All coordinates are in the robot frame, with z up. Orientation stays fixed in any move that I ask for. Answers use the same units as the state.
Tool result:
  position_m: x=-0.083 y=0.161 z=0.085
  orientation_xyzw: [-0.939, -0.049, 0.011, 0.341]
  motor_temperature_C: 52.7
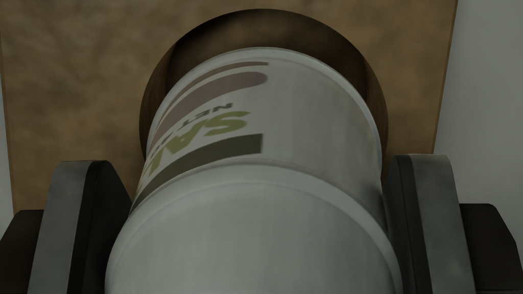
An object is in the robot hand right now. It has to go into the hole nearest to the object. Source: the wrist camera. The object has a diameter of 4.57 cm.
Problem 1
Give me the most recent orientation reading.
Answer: [-0.939, -0.049, 0.011, 0.341]
